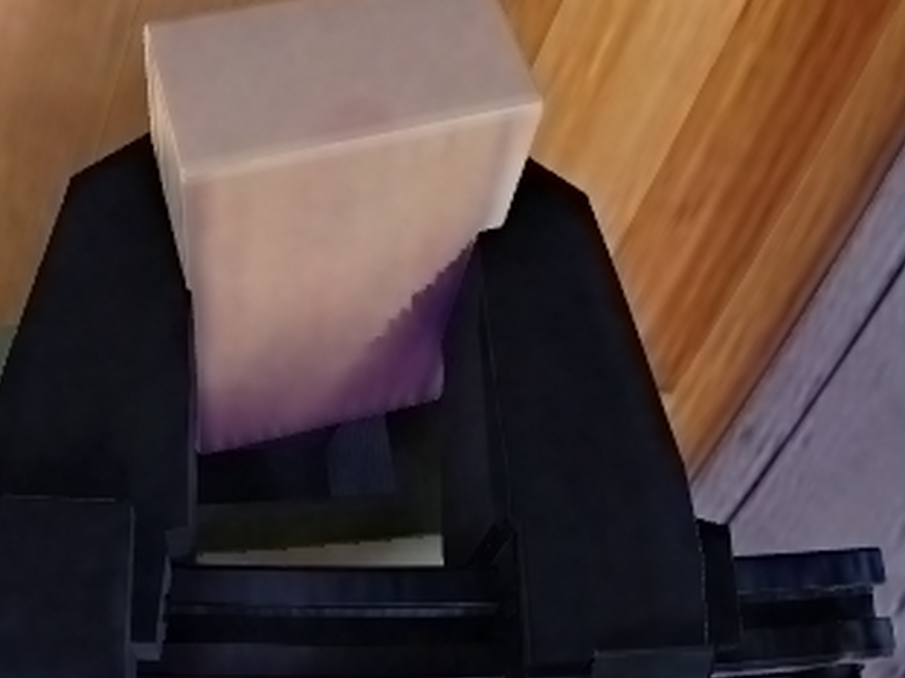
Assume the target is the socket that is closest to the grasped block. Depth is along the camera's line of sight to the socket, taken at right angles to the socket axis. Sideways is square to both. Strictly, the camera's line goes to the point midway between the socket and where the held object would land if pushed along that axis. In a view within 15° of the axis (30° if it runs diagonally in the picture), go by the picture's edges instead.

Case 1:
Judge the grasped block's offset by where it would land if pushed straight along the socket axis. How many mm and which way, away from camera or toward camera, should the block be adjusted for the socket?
6.5 mm toward the camera.
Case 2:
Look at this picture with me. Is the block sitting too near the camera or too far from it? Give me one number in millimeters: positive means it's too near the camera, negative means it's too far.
-6.5 mm
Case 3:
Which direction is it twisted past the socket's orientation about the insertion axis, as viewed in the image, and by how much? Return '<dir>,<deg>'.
counterclockwise,8
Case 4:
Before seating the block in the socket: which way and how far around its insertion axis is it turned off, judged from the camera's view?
counterclockwise 8°
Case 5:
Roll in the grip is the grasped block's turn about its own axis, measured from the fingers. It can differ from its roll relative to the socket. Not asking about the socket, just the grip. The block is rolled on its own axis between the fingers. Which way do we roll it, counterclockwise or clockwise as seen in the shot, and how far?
Clockwise, 15°
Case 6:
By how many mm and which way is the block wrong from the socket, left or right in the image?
1.0 mm right
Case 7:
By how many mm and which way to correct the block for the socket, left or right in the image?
1.0 mm left
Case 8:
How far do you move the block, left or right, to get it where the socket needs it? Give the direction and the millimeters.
1.0 mm left
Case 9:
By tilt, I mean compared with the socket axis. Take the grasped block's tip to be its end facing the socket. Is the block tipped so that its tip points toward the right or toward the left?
Its tip points toward the right.
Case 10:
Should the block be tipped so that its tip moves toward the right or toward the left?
Its tip should move toward the left.
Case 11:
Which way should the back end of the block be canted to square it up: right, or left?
It should be canted right.
